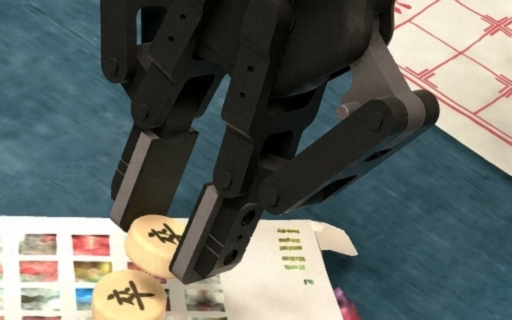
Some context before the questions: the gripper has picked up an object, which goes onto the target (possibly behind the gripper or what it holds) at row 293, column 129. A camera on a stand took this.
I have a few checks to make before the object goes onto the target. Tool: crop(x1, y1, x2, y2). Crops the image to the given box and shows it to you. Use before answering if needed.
crop(70, 120, 270, 320)
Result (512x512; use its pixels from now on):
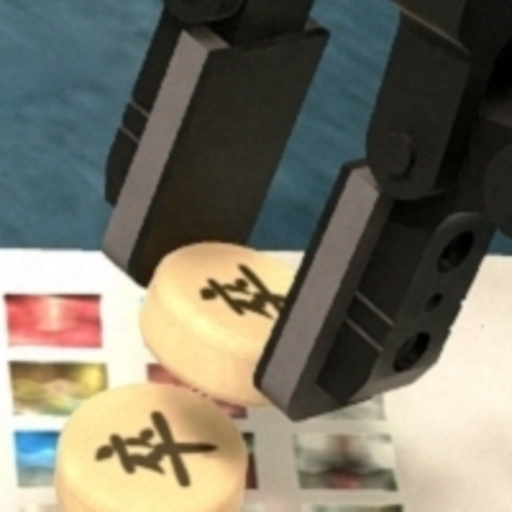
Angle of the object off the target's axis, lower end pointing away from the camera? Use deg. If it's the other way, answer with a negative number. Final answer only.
-14
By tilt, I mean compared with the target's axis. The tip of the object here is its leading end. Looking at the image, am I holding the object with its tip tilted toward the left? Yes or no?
Yes
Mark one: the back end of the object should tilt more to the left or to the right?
left
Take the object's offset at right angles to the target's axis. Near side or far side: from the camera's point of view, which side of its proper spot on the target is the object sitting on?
Far side
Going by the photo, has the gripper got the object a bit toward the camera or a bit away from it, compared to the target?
A bit away from the camera, 3 mm.
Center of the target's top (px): (153,445)
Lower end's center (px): (226,354)
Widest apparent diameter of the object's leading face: 192 px
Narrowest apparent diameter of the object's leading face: 98 px
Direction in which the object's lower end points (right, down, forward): [-0.36, 0.82, 0.44]
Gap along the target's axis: 15 mm
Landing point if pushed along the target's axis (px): (216,434)
